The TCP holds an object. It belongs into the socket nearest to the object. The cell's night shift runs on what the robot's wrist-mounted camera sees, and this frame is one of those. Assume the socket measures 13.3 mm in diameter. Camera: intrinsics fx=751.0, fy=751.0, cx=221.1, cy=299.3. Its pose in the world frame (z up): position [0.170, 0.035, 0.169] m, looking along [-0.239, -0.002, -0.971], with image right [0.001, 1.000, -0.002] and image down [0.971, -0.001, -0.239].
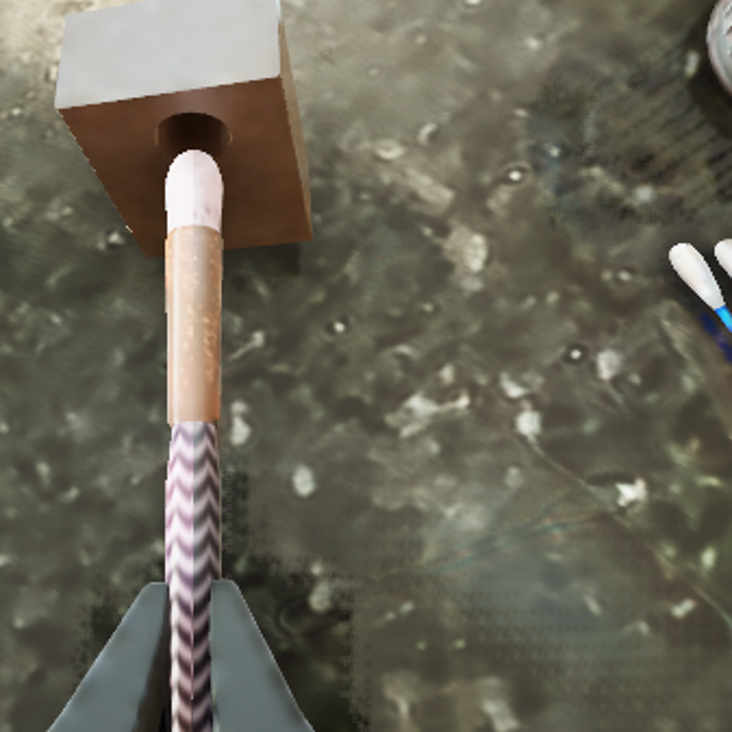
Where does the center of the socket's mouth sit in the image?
(192, 138)
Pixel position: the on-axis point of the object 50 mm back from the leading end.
(193, 448)
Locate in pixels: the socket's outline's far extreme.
(192, 162)
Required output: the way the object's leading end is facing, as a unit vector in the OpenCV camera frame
[-0.01, -0.94, 0.34]
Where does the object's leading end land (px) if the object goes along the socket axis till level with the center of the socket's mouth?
(194, 139)
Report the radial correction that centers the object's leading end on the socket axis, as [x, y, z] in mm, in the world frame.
[0.0, -0.3, 0.2]
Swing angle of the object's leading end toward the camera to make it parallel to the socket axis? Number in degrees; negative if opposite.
-7
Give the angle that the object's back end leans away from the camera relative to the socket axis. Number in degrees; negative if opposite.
+7
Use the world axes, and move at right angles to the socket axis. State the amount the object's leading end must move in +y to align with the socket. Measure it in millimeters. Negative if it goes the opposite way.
-0.3
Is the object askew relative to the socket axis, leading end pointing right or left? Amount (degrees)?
left, 1°
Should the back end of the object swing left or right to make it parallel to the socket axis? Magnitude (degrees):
left, 1°
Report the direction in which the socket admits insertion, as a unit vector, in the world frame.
[-0.98, 0.00, -0.22]
